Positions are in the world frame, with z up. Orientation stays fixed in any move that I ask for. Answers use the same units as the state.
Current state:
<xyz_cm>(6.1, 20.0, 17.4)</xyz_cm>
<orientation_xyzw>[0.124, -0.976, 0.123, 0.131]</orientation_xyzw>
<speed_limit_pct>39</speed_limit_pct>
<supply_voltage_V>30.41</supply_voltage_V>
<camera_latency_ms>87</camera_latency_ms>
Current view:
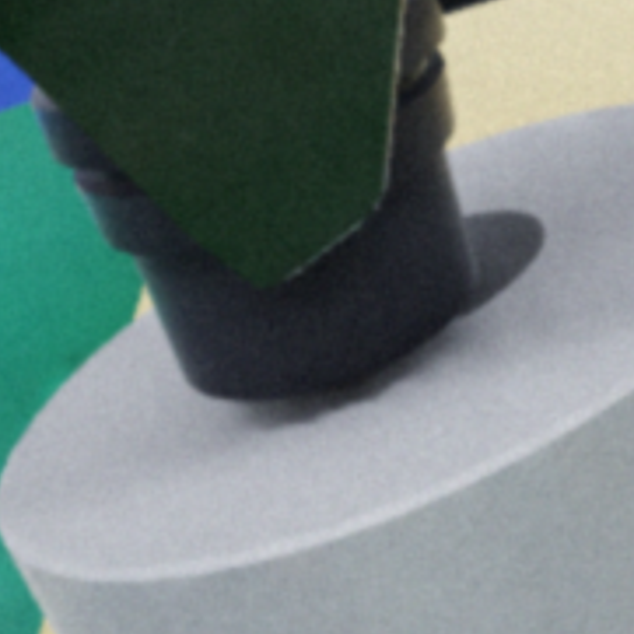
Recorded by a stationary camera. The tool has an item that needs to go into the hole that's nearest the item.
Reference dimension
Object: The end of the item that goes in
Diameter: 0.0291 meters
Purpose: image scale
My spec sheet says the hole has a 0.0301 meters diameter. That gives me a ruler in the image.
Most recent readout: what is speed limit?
39%
